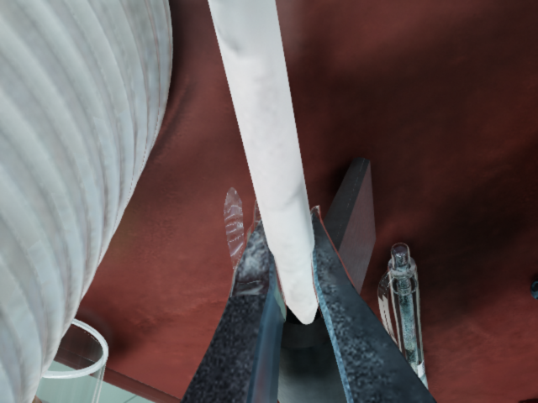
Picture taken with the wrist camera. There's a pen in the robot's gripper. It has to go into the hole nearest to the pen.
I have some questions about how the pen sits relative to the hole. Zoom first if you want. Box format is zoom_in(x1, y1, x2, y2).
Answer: zoom_in(210, 223, 390, 403)
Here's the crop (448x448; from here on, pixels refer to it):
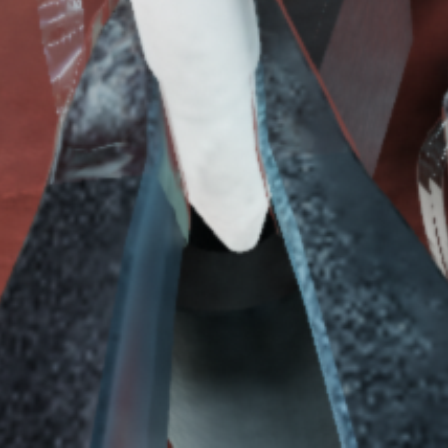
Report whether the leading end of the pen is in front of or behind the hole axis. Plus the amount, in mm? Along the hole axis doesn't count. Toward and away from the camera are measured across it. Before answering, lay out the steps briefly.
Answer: Leading end at (240, 236), hole at (227, 199)
Gap along the axis ≈ 2.4 mm
Pushed straight in, it lands at (243, 250)
Its miss has a component of 53.6 px toward the viewer
Scale that way ≈ 8.27 px/mm
Offset = 53.6 / 8.27 = 6.5 mm
=> 6.5 mm in front
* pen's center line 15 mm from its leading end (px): (221, 142)
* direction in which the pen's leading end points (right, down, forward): [0.16, 0.70, 0.70]
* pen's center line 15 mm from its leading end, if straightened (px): (220, 141)
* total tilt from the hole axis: 1 degree
